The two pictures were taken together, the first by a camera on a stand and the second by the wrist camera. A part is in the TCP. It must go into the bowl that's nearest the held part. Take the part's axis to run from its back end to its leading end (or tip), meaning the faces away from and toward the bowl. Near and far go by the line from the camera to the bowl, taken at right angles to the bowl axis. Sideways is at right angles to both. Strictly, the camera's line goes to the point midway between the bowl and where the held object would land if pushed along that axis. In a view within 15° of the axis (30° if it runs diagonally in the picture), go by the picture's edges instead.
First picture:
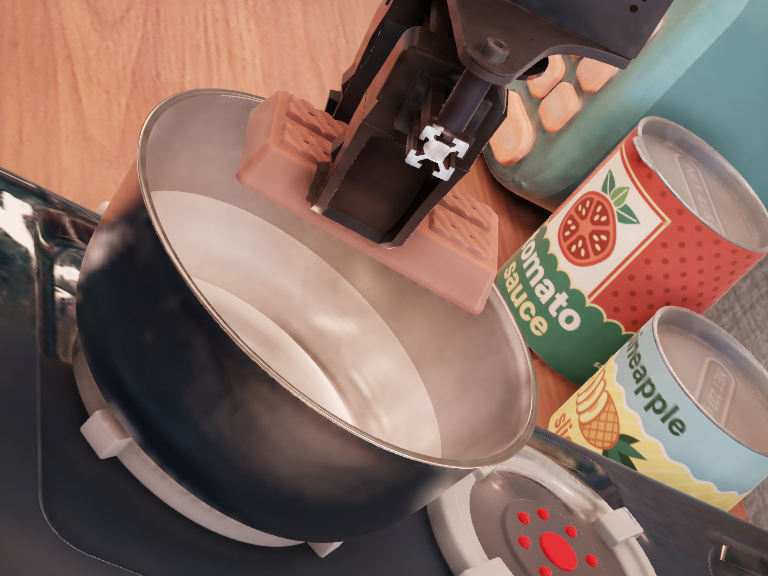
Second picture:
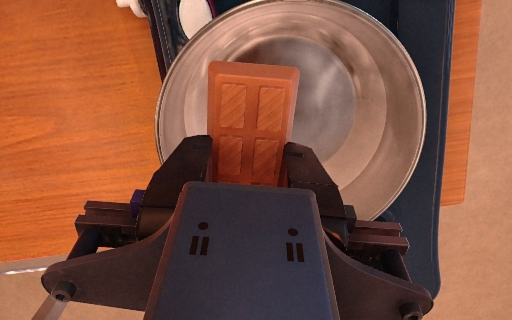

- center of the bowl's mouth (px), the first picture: [347, 269]
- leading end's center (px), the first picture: [363, 212]
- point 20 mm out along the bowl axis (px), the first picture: [399, 212]
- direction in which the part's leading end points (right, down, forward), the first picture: [-0.53, 0.69, 0.49]
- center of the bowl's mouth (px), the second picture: [289, 140]
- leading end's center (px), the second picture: [248, 143]
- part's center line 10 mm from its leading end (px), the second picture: [247, 154]
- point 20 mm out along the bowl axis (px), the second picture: [293, 158]
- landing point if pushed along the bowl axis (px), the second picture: [248, 139]
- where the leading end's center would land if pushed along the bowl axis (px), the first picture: [349, 228]
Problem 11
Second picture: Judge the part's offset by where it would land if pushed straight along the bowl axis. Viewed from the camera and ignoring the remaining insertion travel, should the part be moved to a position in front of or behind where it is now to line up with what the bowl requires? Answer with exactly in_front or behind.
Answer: behind
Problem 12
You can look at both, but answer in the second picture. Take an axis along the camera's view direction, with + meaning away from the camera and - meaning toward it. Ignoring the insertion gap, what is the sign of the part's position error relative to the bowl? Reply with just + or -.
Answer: -
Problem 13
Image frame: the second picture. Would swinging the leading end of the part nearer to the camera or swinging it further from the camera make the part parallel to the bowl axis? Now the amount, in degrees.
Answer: further, 5 degrees
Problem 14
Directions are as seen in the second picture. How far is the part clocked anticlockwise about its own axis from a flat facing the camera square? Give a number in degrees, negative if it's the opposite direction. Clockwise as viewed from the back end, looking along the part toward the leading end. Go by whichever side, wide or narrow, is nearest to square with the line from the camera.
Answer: -1
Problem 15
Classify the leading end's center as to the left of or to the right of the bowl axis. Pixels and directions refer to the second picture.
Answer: left
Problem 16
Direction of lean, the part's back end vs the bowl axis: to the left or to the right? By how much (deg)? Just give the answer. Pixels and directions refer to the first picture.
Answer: left, 5 degrees
